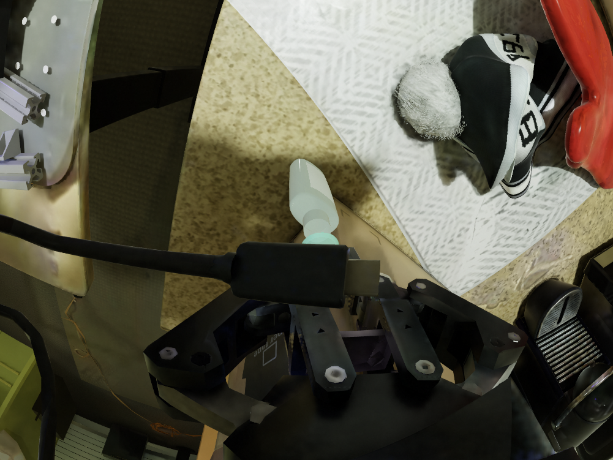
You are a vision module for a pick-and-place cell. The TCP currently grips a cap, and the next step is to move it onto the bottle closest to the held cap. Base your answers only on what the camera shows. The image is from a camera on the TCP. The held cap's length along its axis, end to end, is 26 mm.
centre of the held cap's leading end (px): (319, 246)
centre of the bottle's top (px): (317, 230)
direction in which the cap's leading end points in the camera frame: [0.01, -0.61, 0.80]
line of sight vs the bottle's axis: 31 degrees
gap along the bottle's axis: 17.8 mm
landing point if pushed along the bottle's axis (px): (317, 231)
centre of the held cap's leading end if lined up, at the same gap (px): (319, 246)
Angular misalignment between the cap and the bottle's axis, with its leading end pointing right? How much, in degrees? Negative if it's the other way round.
-1
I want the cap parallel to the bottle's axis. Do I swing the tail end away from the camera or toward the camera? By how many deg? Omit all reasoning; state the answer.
9 degrees toward
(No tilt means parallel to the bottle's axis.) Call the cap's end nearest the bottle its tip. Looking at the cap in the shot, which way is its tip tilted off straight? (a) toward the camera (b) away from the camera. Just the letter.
a
